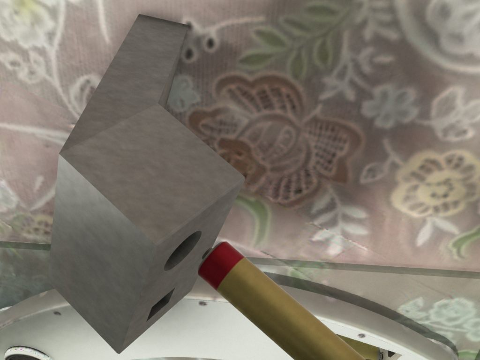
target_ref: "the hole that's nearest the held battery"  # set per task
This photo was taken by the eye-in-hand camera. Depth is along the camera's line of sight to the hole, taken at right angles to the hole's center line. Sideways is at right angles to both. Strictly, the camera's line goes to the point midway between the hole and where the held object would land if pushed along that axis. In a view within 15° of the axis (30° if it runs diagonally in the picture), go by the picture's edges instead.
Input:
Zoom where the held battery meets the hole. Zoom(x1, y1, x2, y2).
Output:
zoom(100, 160, 300, 360)
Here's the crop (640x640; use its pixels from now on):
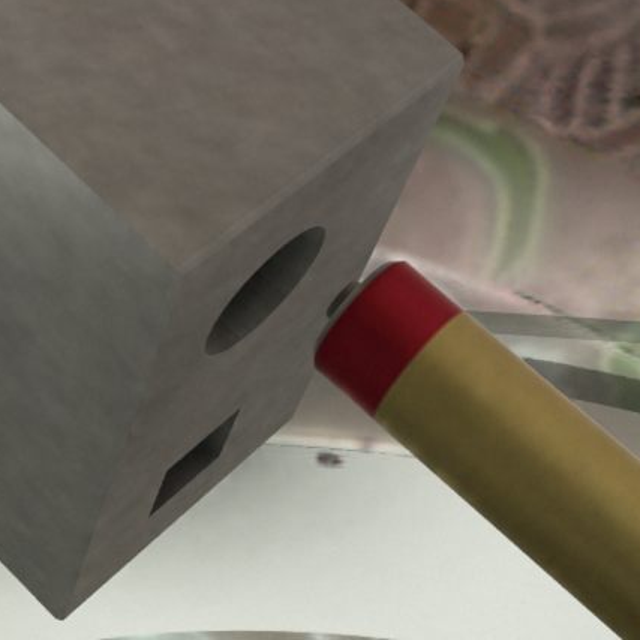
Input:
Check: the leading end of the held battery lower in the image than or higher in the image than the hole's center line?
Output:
Higher
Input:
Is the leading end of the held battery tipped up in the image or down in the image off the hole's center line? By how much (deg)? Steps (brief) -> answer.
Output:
Leading end at (341, 297)
20 mm back along its center line: (549, 477)
If it were straight, that would be at (544, 483)
The difference has a component of 7.8 px up in the image
At about 14.18 px/mm, that's 7.8 / 14.18 = 0.6 mm
Its back end leans asin(0.6 / 20) = 2° that way, so its leading end points down in the image
Answer: 2° down
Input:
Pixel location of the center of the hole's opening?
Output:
(266, 290)
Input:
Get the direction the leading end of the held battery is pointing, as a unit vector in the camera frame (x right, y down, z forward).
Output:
[-0.76, -0.61, 0.24]
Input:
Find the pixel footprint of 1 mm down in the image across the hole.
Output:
13.6
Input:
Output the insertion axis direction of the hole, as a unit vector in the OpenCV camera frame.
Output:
[-0.74, -0.63, 0.25]
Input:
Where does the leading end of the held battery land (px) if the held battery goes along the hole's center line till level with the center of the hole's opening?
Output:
(296, 256)
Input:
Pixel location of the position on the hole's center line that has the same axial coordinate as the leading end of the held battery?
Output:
(311, 332)
